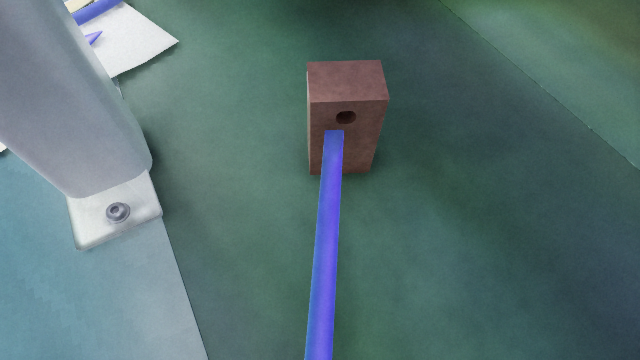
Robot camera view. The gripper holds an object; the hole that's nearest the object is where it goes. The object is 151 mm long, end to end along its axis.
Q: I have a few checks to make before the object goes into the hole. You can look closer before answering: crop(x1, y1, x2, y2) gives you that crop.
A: crop(270, 80, 370, 180)
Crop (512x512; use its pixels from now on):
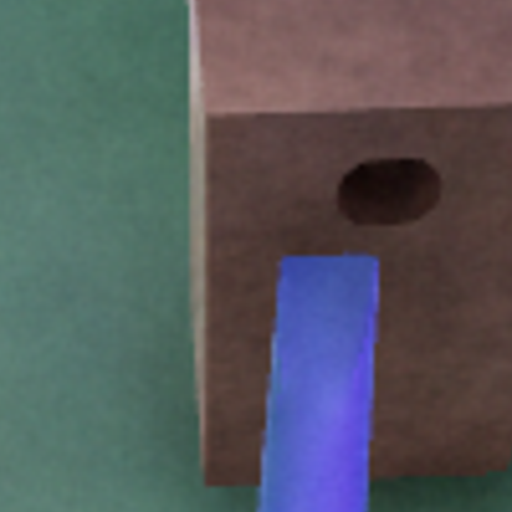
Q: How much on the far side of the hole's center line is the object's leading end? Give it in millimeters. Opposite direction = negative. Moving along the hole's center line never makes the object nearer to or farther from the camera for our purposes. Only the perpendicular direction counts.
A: -1.0
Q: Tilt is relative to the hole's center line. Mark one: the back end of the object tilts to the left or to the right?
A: left
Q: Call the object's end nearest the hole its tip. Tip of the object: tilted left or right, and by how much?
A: Right by 8.4°
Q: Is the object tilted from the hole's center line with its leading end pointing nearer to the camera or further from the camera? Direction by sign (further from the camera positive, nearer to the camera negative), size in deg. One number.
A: +1.6
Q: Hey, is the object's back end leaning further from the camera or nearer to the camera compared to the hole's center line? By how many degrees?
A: 1.6° nearer
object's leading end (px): (329, 257)
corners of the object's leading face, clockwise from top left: (280, 253), (378, 252), (379, 262), (281, 262)
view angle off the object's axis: 50.3°
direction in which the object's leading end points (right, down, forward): [0.08, -0.85, 0.52]
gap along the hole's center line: 7.0 mm
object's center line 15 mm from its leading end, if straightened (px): (347, 402)
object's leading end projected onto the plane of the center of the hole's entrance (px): (322, 195)
